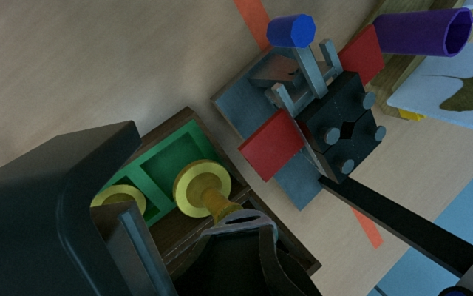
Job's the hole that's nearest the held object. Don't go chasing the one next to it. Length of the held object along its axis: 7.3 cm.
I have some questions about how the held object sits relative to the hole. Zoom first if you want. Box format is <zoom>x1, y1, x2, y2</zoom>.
<zoom>110, 80, 270, 240</zoom>
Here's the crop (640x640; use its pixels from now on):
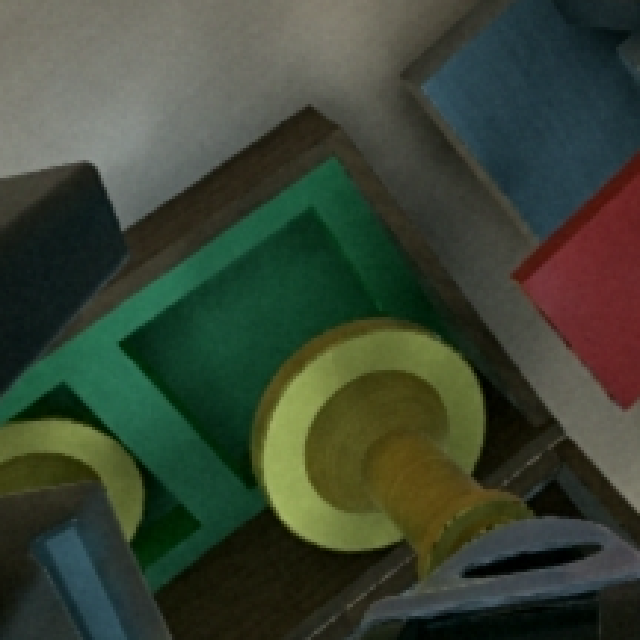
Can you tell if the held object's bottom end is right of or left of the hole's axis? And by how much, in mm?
Right, 6 mm
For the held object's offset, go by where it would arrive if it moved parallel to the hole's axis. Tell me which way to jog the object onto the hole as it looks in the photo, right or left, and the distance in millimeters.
Left, 6 millimeters
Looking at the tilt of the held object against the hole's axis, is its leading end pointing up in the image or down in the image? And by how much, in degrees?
Down, 5°
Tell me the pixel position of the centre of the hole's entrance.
[279, 353]
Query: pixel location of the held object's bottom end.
[366, 429]
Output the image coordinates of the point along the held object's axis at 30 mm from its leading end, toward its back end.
[439, 508]
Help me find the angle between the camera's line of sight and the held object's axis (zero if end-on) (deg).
32°
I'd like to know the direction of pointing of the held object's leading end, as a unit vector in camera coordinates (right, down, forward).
[-0.47, -0.26, 0.84]
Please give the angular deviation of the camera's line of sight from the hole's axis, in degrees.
29°
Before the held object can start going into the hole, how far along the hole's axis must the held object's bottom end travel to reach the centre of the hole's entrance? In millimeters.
33 mm
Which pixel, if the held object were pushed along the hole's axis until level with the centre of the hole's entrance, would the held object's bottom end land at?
[309, 349]
